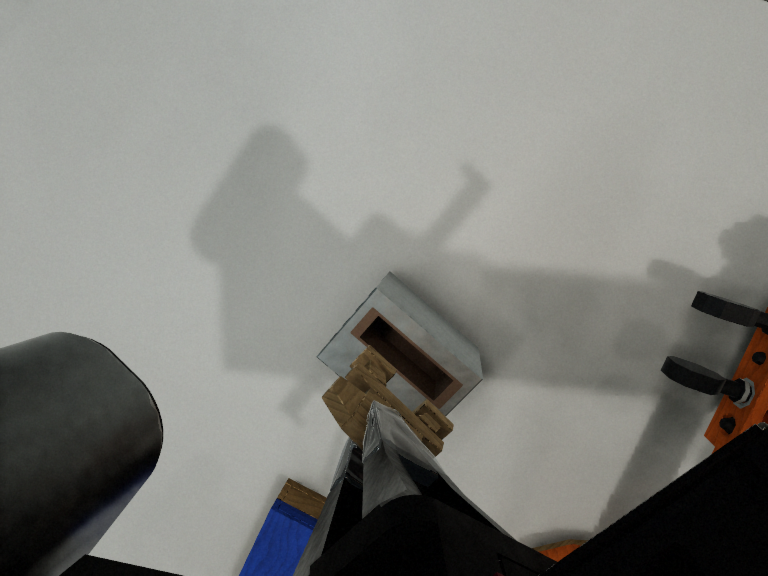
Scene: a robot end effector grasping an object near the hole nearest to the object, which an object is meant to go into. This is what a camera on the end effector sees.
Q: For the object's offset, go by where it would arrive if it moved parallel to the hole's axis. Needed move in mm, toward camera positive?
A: -5 mm

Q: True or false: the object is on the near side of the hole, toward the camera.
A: True

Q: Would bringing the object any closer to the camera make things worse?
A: Yes

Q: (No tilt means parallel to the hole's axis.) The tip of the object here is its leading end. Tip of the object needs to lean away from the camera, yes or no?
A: Yes

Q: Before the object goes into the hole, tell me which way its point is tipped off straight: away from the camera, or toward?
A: Toward

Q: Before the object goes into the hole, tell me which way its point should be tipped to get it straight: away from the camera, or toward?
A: Away

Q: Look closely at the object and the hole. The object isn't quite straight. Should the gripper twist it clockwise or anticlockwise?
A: anticlockwise

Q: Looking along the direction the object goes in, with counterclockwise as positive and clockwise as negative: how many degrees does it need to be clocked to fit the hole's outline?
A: 2°

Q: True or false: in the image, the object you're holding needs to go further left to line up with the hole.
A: True

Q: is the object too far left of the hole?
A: no

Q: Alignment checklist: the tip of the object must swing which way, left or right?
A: left

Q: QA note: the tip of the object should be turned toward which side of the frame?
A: Left

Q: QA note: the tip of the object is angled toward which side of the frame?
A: Right
